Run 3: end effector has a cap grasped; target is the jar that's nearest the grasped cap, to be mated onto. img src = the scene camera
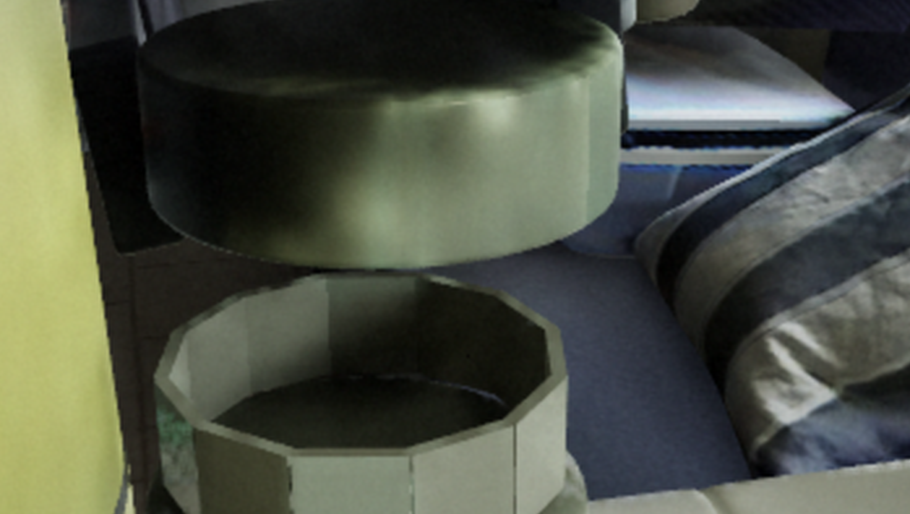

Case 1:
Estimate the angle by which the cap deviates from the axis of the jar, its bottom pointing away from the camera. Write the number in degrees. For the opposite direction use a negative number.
-1
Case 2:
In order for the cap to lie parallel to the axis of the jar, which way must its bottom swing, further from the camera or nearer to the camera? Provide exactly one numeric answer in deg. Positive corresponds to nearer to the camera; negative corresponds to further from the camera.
-1
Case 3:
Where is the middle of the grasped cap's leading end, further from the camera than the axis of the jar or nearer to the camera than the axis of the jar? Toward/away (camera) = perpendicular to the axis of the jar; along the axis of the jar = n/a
further
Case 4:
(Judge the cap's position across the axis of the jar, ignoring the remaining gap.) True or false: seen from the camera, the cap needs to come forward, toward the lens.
True
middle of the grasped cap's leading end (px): (383, 185)
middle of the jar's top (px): (360, 352)
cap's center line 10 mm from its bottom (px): (380, 83)
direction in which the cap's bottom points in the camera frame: [0.02, 0.93, 0.38]
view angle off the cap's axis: 71°
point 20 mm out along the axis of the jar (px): (352, 149)
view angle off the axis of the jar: 63°
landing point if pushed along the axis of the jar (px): (386, 311)
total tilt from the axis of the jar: 1°
